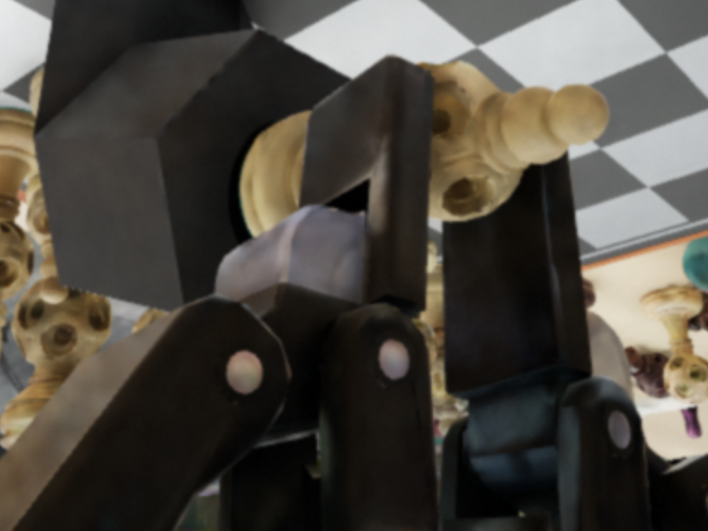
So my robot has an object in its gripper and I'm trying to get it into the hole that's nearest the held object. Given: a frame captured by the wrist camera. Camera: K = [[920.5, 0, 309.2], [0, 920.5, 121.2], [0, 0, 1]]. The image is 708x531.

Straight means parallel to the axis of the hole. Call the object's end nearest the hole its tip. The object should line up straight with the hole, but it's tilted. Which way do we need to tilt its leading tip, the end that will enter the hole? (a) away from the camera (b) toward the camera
b
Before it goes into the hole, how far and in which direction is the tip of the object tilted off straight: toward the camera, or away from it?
11° away from the camera
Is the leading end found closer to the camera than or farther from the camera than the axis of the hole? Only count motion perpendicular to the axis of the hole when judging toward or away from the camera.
closer
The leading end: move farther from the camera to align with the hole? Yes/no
yes
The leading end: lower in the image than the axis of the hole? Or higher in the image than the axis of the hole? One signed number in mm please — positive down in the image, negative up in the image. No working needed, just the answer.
0
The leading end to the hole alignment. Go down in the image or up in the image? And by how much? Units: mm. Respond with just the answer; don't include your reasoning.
0 mm
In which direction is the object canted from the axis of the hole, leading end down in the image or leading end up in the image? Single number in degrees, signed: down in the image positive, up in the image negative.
12
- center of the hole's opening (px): [285, 191]
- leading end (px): [303, 194]
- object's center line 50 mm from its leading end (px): [495, 131]
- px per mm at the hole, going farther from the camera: 3.9
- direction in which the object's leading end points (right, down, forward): [-0.54, 0.24, 0.81]
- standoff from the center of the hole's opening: 9 mm
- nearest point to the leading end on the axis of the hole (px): [318, 193]
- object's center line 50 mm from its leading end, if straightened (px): [540, 211]
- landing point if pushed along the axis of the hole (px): [270, 192]
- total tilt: 16°
